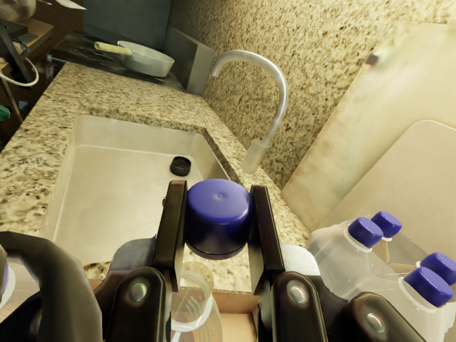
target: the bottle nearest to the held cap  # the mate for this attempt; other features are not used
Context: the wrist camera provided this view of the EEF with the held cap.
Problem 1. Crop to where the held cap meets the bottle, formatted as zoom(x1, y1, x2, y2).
zoom(120, 152, 310, 342)
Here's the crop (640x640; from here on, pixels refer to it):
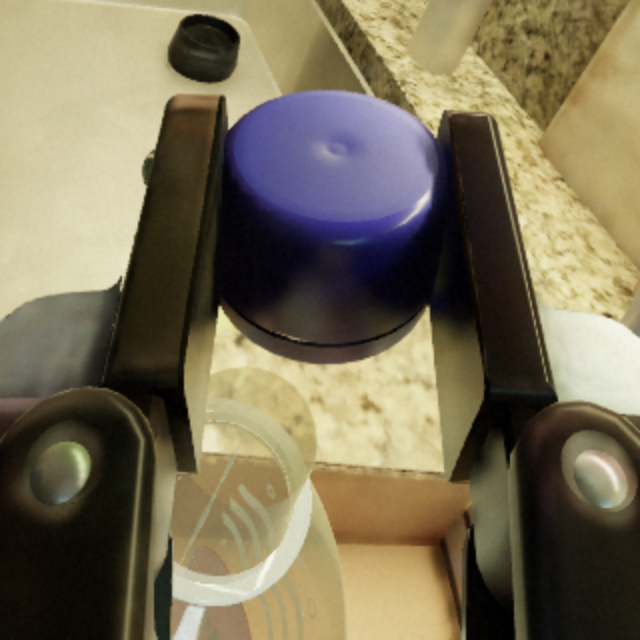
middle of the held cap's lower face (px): (322,273)
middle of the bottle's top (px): (249,430)
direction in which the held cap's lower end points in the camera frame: [-0.11, 0.84, 0.53]
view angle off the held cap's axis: 42°
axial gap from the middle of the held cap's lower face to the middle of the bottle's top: 36.2 mm
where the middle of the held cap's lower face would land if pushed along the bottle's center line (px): (249,421)
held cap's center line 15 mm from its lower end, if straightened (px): (361,194)
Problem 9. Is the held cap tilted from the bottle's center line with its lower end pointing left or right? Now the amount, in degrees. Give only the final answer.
13° right
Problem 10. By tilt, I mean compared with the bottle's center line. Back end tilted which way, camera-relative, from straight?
Toward the camera.
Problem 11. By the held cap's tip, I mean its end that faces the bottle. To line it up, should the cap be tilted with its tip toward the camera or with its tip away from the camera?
Tilt it 5° with its tip toward the camera.
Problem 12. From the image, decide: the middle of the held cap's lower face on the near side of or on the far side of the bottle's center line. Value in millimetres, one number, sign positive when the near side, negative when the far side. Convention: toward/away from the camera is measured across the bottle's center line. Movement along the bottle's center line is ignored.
-1.4
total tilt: 14°
